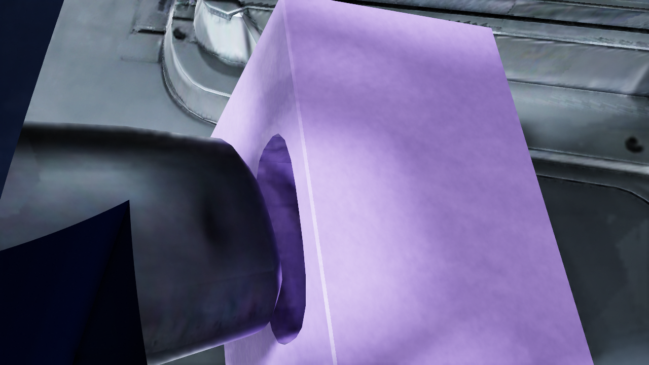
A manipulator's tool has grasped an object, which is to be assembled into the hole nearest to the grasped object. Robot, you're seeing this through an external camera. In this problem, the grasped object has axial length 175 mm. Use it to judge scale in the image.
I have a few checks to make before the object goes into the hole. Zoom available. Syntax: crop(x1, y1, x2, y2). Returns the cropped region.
crop(10, 15, 360, 365)
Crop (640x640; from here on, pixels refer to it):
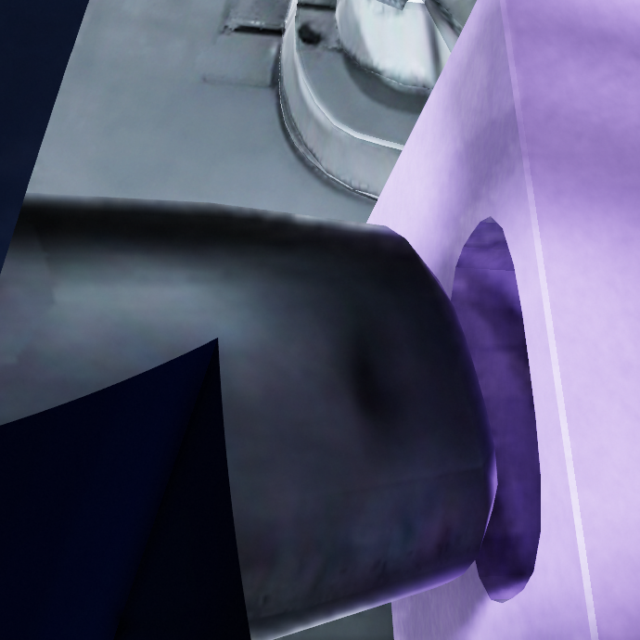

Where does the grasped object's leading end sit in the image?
(434, 401)

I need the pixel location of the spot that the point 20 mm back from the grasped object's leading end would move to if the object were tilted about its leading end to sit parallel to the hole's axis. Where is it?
(261, 399)

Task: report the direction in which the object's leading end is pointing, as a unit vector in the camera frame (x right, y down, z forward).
[0.72, -0.01, 0.69]

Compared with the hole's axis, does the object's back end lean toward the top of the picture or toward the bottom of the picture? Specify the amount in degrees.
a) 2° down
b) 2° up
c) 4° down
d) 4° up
c

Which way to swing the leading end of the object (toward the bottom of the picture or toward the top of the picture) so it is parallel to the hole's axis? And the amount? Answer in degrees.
Down, 4°

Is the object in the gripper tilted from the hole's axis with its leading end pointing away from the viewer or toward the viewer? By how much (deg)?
Away, 19°

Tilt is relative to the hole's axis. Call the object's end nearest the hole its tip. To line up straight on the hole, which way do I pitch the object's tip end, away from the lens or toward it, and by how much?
Toward the lens, 19°

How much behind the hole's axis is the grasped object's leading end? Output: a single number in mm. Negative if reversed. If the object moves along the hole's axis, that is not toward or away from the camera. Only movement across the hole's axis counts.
0.3

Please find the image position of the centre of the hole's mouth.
(490, 404)

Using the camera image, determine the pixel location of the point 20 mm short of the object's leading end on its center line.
(282, 413)

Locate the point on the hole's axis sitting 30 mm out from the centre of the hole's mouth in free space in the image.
(232, 401)

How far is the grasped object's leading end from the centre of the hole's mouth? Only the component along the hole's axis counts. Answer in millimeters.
6.9 mm

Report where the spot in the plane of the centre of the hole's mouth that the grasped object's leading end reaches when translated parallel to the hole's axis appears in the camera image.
(489, 402)

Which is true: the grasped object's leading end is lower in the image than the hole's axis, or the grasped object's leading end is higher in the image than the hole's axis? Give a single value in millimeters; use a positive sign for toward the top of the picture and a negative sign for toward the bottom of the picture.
0.2
